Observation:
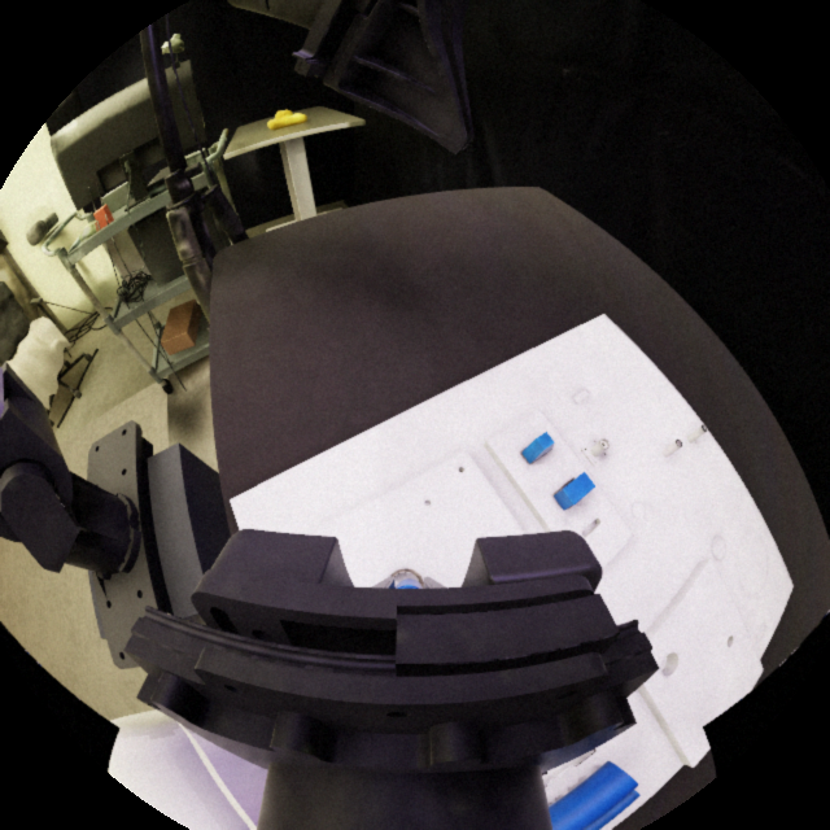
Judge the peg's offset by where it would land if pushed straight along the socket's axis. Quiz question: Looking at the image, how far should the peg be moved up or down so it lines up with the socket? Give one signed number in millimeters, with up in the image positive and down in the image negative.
+3 mm
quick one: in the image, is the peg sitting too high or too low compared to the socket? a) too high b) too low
b
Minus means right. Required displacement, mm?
2 mm
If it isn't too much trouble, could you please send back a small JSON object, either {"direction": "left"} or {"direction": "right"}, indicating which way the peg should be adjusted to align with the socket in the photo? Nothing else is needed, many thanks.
{"direction": "left"}
